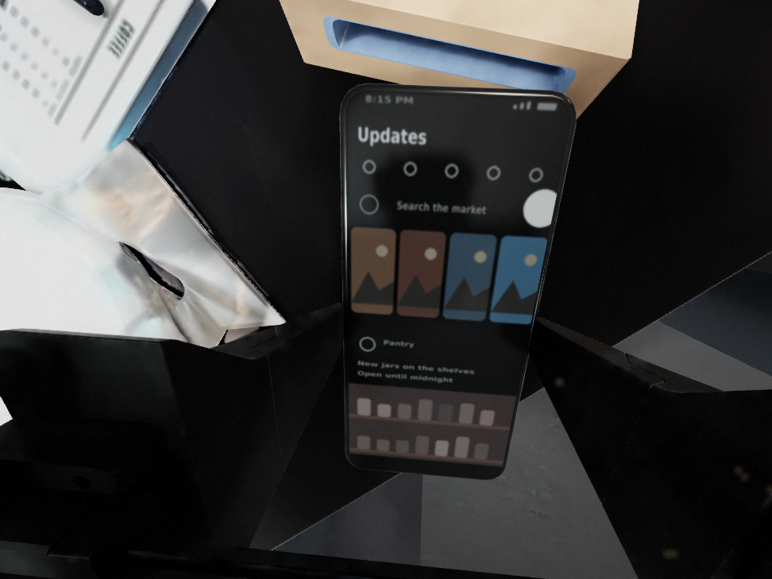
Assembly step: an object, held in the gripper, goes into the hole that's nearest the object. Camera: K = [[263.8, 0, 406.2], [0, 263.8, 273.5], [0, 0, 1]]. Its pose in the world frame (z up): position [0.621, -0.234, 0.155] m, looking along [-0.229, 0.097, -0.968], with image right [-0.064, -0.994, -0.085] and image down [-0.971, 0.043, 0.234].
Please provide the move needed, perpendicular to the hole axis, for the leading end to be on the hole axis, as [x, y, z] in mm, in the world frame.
[1.3, 6.1, -1.2]

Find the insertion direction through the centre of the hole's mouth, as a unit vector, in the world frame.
[0.89, -0.26, -0.38]

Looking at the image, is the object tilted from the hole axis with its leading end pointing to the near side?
yes

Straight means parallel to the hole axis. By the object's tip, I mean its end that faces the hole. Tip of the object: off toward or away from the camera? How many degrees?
Toward, 24°

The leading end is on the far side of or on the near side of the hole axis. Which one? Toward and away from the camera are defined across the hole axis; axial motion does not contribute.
near side

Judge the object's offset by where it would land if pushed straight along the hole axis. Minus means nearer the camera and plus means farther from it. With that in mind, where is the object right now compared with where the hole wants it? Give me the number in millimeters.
-2 mm

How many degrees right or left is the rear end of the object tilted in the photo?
11° right.

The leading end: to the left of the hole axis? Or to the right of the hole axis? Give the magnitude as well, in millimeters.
6 mm right

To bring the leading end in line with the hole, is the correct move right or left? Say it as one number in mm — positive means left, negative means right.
6

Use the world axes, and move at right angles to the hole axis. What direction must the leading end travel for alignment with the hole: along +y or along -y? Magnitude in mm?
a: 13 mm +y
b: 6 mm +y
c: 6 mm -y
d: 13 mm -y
b
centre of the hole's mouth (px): (446, 58)
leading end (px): (457, 89)
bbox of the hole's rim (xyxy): [330, 17, 570, 95]
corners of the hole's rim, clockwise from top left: (330, 17), (570, 69), (552, 95), (338, 48)
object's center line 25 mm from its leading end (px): (450, 172)
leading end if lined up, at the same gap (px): (438, 88)
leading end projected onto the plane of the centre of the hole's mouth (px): (465, 58)
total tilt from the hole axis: 26°
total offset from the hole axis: 6 mm
